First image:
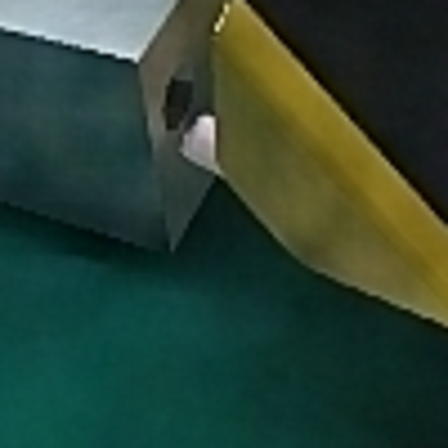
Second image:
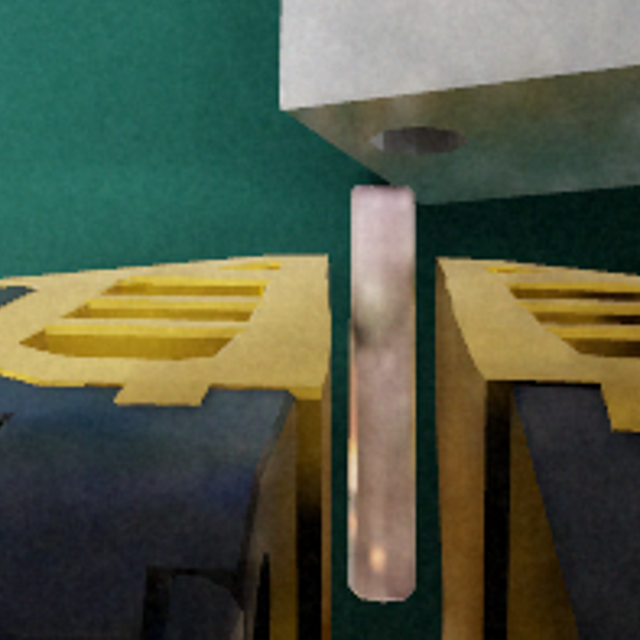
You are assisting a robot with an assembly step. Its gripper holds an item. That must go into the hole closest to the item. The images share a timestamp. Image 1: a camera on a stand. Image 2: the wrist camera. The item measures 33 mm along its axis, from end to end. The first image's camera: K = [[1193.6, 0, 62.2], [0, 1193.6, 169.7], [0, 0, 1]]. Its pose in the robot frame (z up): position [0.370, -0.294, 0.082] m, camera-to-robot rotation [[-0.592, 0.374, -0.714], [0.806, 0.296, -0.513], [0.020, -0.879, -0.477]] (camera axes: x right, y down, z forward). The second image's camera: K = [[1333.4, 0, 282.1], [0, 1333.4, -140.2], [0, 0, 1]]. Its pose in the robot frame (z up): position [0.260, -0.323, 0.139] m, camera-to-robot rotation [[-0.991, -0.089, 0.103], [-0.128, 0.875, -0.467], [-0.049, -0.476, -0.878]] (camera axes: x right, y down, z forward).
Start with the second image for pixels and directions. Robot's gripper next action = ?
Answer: Swing the item's rear end 15° towards the camera, pivoting on its leading end. Shift the item 3.3 mm right and 2.4 mm towards the camera. Then slide it straight in.
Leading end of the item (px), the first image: (192, 133)
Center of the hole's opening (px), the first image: (178, 96)
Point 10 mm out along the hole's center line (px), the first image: (258, 116)
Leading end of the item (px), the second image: (382, 186)
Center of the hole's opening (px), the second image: (418, 141)
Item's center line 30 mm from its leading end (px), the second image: (382, 553)
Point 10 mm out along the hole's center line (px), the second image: (421, 256)
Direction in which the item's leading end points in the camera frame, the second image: [0.02, -0.97, 0.23]
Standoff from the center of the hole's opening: 3.4 mm
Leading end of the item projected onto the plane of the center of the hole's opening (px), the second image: (382, 149)
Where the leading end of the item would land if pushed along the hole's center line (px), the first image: (165, 126)
